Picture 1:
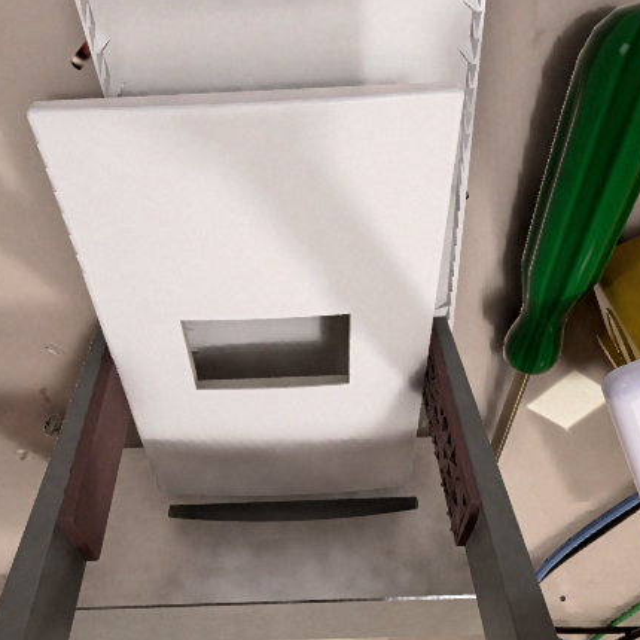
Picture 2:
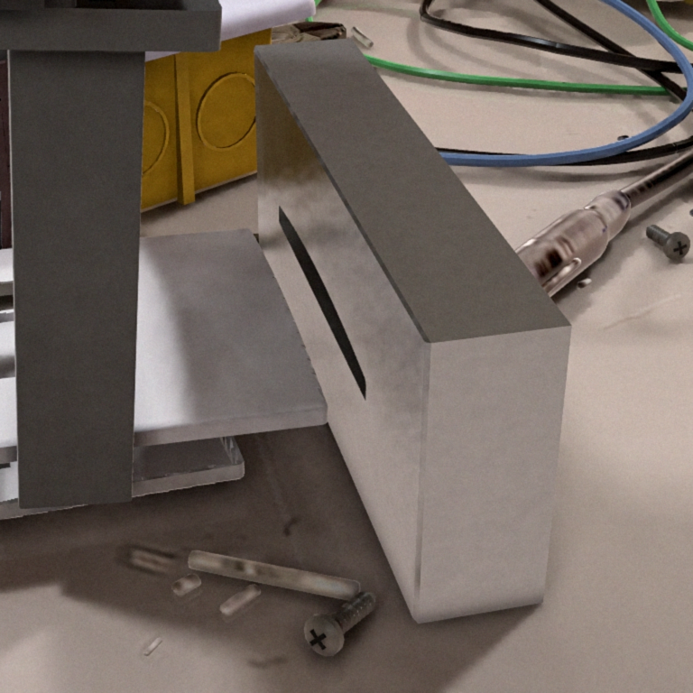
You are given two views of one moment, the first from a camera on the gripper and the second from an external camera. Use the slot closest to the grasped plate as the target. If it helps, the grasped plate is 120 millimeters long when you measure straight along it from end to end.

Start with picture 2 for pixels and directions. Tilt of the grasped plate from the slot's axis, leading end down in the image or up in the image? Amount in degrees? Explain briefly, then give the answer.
Leading end at [285, 309]
50 mm back along its center line: [50, 333]
If it were straight, that would be at [50, 337]
The difference has a component of 3.9 px up in the image
At about 4.81 px/mm, that's 3.9 / 4.81 = 0.8 mm
Its rear end leans asin(0.8 / 50) = 1° that way, so its leading end points down in the image
=> 1° down
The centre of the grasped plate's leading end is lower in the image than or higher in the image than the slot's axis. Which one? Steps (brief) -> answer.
Leading end at [285, 309], slot at [317, 286]
Gap along the axis ≈ 7.6 mm
Pushed straight in, it lands at [320, 305]
Its miss has a component of 19.2 px down in the image
Scale that way ≈ 4.61 px/mm
Offset = 19.2 / 4.61 = 4.2 mm
=> lower
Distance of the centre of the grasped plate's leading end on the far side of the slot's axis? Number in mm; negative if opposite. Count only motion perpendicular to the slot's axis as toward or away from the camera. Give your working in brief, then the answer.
Picture 2: leading end at [285, 309], slot at [317, 286]
Picture 1: leading end at [284, 487], slot at [292, 510]
Let g be the gap along the axis, d the offset away from picture 2's camera, and s the offset downward in picture 2
s ≈ 4.2 mm
In picture 2 it looks 7.4 mm out along the axis: 0.98 g + 0.2 d = 7.4
In picture 1 it looks -2.0 mm across the axis (right is positive): 0.9 d - 0.43 s = -2.0
Solving: g = 7.6 mm, d = -0.2 mm
=> -0.2
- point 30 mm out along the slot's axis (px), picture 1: [287, 451]
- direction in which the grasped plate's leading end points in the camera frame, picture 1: [0.04, 0.73, 0.68]
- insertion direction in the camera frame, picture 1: [0.04, 0.74, 0.67]
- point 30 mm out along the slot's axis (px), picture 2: [180, 302]
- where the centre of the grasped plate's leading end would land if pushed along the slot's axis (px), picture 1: [285, 501]
